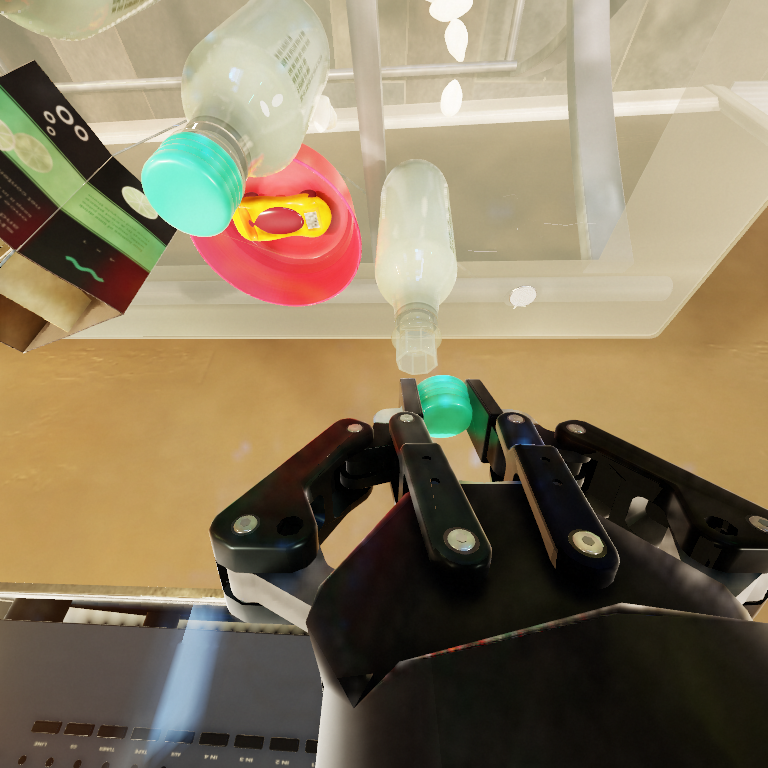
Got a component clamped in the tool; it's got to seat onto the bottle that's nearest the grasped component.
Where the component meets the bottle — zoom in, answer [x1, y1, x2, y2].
[370, 310, 520, 460]
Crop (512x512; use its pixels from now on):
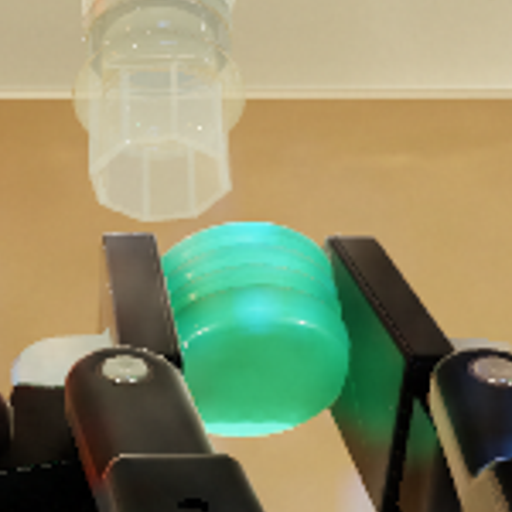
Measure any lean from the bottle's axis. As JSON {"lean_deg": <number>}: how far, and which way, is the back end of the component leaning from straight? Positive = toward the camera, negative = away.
{"lean_deg": 9}
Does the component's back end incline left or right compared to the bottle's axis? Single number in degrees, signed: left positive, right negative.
-5
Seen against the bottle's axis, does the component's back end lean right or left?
Right
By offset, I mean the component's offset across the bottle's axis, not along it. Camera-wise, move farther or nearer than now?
Nearer
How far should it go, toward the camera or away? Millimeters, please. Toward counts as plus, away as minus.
+5 mm
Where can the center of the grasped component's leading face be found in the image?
x=237, y=286
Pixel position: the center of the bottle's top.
x=160, y=179
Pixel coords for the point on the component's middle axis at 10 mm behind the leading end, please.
x=246, y=341
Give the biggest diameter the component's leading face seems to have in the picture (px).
191
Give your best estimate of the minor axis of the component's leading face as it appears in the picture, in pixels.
128
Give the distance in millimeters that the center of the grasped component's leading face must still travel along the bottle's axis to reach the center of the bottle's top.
15 mm
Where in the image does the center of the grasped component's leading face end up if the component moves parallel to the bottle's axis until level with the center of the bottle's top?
x=232, y=197
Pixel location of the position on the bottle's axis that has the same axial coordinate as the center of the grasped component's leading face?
x=161, y=268
